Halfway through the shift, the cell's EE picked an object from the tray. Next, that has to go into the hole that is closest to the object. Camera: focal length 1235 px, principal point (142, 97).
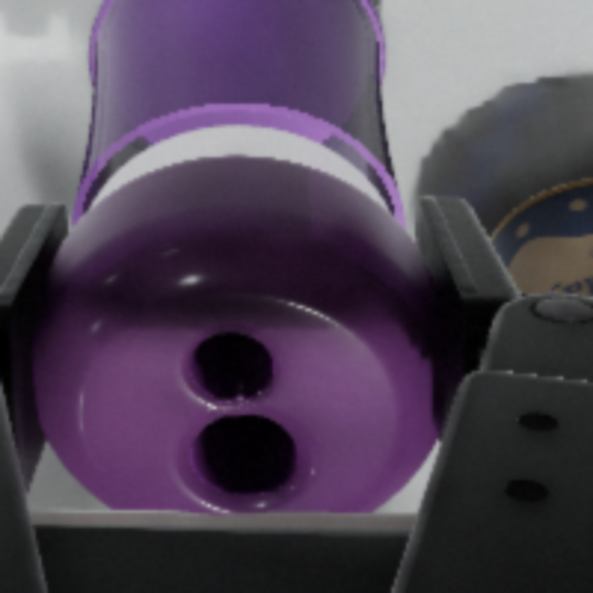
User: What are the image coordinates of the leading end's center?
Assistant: (238, 265)
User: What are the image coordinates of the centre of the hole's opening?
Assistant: (236, 236)
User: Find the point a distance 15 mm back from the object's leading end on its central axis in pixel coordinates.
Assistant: (237, 342)
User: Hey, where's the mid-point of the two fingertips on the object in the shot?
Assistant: (239, 276)
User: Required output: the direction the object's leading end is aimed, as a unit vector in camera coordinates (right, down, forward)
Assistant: [0.07, -0.46, 0.89]
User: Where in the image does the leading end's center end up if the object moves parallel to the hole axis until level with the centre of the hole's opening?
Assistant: (237, 221)
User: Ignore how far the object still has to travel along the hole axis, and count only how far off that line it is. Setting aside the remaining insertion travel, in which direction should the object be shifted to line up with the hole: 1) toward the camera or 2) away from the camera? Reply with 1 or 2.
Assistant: 2
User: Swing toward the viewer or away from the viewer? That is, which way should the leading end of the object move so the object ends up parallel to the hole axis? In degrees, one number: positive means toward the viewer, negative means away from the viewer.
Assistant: 9
